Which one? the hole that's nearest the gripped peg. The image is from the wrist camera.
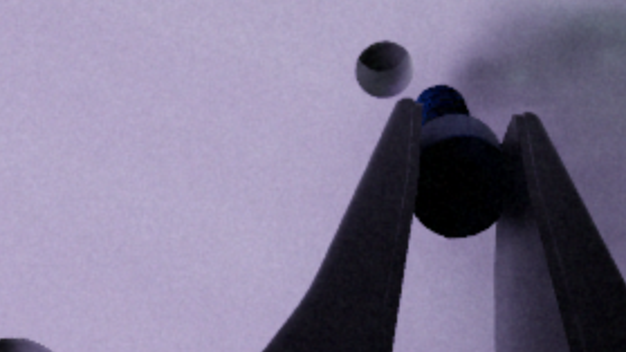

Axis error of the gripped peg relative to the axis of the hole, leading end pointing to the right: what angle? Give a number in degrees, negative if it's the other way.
0
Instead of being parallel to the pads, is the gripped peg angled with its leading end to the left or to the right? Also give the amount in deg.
Left, 5°
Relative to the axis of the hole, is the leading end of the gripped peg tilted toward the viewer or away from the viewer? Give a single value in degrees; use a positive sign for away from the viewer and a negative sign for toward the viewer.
2
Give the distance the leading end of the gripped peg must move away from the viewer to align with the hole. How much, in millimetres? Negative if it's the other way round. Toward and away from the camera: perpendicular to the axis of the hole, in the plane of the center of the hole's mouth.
-5
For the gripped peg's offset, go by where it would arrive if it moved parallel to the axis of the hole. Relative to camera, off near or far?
Far
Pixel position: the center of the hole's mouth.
x=385, y=69
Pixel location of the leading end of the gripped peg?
x=439, y=110
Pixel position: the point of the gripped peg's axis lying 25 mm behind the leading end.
x=458, y=177
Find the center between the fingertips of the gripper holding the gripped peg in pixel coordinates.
x=458, y=120
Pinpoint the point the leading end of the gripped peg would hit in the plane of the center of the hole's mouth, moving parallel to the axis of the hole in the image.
x=433, y=89
